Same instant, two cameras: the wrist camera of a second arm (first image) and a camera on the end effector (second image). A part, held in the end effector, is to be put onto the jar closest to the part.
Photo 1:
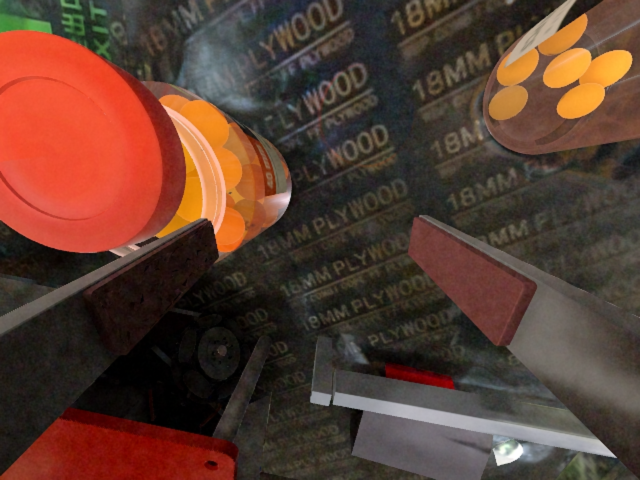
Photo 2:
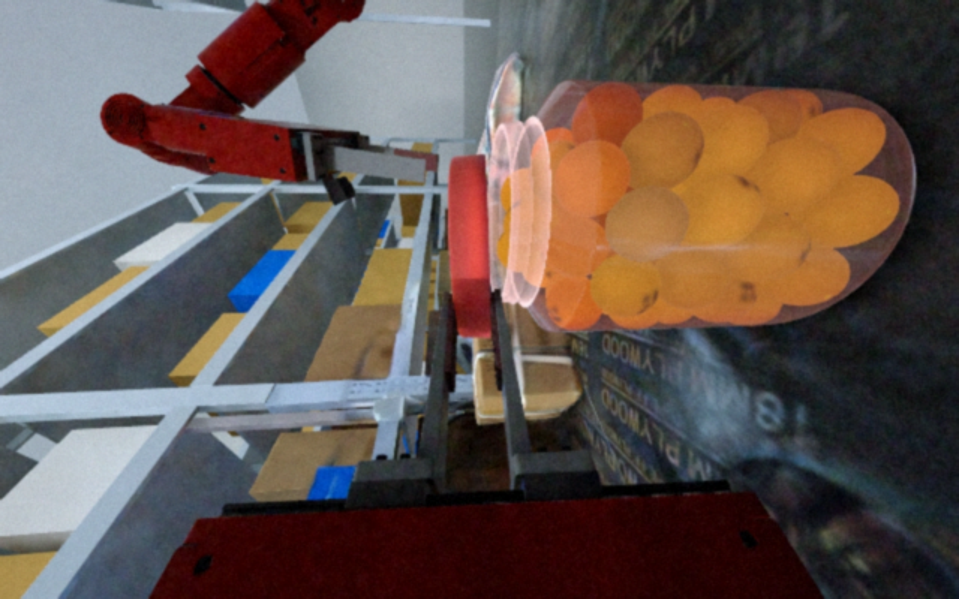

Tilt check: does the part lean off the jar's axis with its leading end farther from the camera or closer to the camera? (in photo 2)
Closer
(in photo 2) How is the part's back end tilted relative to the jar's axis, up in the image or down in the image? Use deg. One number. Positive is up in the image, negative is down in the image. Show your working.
Leading end at (487, 250)
20 mm back along its center line: (459, 251)
If it were straight, that would be at (459, 250)
The difference has a component of 0.8 px down in the image
At about 1.39 px/mm, that's 0.8 / 1.39 = 0.6 mm
Its back end leans asin(0.6 / 20) = 2° that way, so its leading end points up in the image
=> -2
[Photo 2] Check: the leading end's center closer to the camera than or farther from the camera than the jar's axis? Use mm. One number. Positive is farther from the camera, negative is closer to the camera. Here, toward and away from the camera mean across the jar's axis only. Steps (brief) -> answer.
Photo 2: leading end at (487, 250), jar at (496, 219)
Photo 1: leading end at (94, 159), jar at (128, 187)
Let g be the gap along the axis, d the offset away from photo 2's camera, and s the offset downward in photo 2
s ≈ 22.1 mm
In photo 2 it looks 6.1 mm out along the axis: 0.99 g + 0.14 d - 0.01 s = 6.1
In photo 1 it looks 13.7 mm out along the axis: 0.73 g - 0.66 d + 0.19 s = 13.7
Solving: g = 7.3 mm, d = -6.3 mm
=> -6.3
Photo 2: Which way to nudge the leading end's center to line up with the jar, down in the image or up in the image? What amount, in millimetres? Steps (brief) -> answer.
Leading end at (487, 250), jar at (496, 219)
Gap along the axis ≈ 7.2 mm
Pushed straight on, it lands at (497, 250)
Its miss has a component of 30.7 px down in the image
Scale that way ≈ 1.39 px/mm
Offset = 30.7 / 1.39 = 22.1 mm
=> Up, 22.1 mm
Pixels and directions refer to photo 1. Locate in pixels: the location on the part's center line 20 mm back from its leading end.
(58, 154)
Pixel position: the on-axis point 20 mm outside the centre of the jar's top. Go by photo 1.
(99, 188)
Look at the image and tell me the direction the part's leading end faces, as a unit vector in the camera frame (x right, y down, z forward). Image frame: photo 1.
[-0.01, -0.22, 0.98]
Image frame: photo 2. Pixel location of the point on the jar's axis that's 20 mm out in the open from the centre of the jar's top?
(468, 219)
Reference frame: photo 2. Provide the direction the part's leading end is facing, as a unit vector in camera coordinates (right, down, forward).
[1.00, -0.03, -0.01]
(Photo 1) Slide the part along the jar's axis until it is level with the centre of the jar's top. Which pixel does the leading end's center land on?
(105, 160)
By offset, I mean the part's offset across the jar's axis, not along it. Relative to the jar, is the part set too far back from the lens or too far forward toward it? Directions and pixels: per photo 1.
Too far back from the lens, 13.5 mm.
